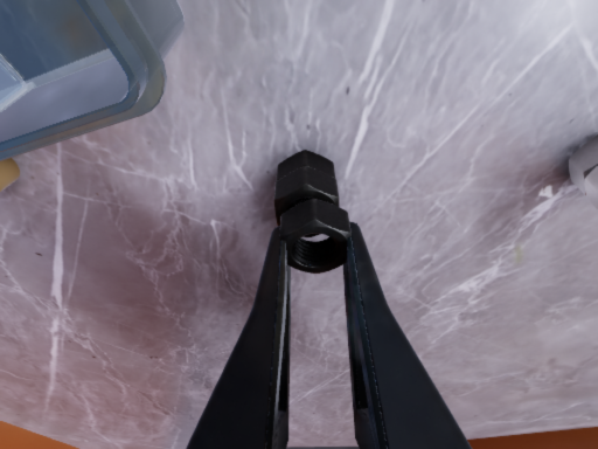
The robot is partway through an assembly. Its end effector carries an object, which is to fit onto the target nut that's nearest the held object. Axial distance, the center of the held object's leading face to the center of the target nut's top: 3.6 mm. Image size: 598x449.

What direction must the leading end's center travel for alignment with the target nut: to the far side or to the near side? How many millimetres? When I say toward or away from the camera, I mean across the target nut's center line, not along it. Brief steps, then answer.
Leading end at (314, 225), target nut at (307, 214)
Gap along the axis ≈ 3.6 mm
Pushed straight on, it lands at (314, 218)
Its miss has a component of 4.1 px to the far side
Scale that way ≈ 2.0 px/mm
Offset = 4.1 / 2.0 = 2.0 mm
So: Near side, 2.0 mm
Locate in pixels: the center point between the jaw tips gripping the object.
(315, 231)
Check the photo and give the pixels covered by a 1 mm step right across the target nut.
2.7
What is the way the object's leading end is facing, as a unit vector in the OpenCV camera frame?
[0.00, -0.68, 0.74]
